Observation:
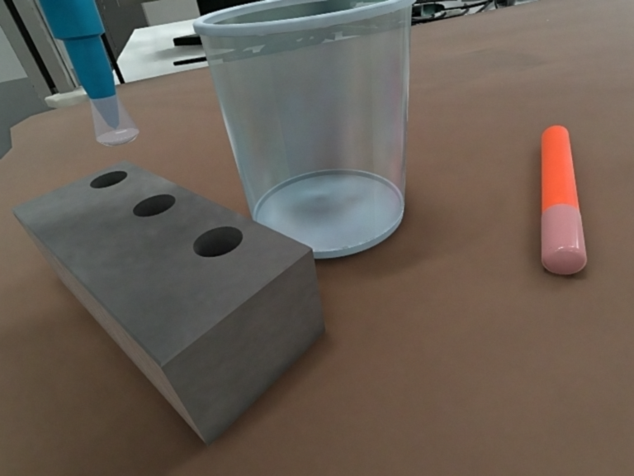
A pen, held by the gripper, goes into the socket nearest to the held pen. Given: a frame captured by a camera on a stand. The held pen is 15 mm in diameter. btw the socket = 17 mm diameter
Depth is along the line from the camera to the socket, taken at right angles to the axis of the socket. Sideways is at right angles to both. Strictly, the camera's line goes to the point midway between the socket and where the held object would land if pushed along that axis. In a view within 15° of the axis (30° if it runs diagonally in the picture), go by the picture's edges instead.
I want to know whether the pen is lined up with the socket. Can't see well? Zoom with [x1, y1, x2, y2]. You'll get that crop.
[0, 10, 300, 310]
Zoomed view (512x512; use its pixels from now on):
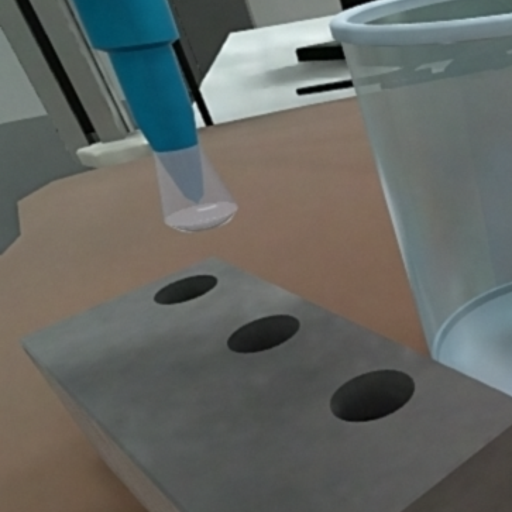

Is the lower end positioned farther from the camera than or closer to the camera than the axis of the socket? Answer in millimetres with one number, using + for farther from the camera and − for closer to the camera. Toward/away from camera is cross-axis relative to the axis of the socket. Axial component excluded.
+4

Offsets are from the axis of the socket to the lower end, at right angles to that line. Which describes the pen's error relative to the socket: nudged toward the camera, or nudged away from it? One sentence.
It's nudged away from the camera.

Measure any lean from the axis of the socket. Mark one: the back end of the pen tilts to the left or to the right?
right

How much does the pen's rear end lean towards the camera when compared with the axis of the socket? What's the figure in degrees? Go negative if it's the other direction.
-1.3

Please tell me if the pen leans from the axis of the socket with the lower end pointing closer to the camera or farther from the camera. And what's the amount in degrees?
Closer, 1.3°

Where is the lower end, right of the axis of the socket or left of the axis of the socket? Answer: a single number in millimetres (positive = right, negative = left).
-2

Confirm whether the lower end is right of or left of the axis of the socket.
Left

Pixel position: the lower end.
(205, 222)

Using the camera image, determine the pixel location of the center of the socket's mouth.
(263, 333)

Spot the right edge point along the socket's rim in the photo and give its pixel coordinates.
(299, 320)

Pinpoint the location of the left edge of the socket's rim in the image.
(227, 346)

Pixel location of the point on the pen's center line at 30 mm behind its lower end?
(147, 71)

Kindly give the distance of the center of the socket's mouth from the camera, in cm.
17.1 cm

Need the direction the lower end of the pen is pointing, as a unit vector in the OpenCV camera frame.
[0.08, 0.83, 0.56]

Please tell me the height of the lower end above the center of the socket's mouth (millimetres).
27 mm

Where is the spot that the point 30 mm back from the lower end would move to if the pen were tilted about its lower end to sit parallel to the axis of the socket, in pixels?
(138, 73)

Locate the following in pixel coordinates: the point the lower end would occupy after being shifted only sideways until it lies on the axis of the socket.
(216, 225)

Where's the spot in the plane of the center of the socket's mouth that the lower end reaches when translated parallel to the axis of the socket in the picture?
(252, 328)

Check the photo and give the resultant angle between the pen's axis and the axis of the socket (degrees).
3.5°
